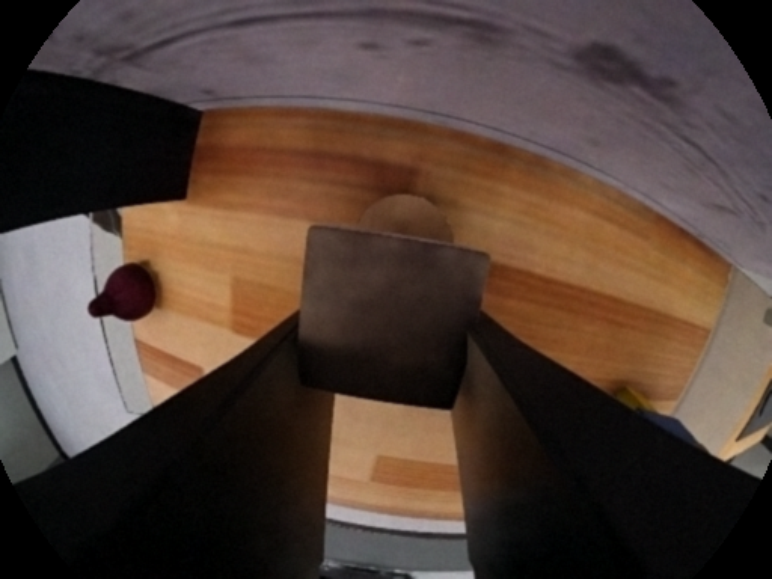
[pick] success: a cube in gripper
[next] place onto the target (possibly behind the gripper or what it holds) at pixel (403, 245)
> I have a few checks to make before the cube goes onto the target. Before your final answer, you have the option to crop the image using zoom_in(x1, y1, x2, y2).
zoom_in(210, 160, 490, 440)
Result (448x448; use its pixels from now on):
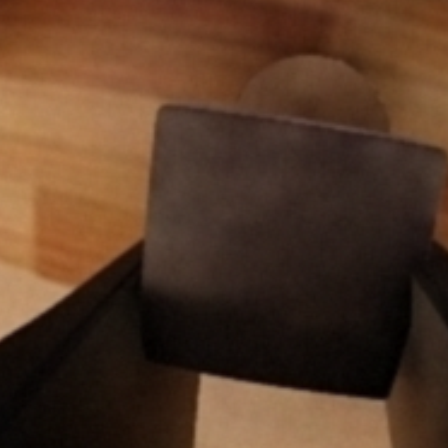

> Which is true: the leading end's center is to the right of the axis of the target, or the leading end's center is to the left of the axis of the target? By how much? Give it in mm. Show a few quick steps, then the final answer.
Leading end at (286, 232), target at (309, 136)
Gap along the axis ≈ 26.8 mm
Pushed straight on, it lands at (295, 179)
Its miss has a component of 13.5 px to the left
Scale that way ≈ 5.63 px/mm
Offset = 13.5 / 5.63 = 2.4 mm
So: Left, 2.4 mm

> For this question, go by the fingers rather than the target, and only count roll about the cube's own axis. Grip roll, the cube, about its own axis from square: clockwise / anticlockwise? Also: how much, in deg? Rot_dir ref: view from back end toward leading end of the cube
Clockwise, 13°

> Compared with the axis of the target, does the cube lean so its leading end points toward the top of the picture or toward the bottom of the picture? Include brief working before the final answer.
Leading end at (286, 232)
10 mm back along its center line: (282, 259)
If it were straight, that would be at (280, 266)
The difference has a component of 6.9 px toward the top of the picture
At about 8.7 px/mm, that's 6.9 / 8.7 = 0.8 mm
Its back end leans asin(0.8 / 10) = 5° that way, so its leading end points toward the bottom of the picture
So: Down

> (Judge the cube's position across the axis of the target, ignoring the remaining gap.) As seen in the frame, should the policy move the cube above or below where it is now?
Above
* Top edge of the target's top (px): (310, 53)
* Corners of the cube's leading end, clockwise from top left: (188, 101), (420, 139), (373, 346), (167, 313)
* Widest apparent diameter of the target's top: 162 px
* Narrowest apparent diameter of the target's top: 157 px
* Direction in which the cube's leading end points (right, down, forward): [0.05, -0.23, 0.97]
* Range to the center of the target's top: 8.2 cm
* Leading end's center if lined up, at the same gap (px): (306, 170)
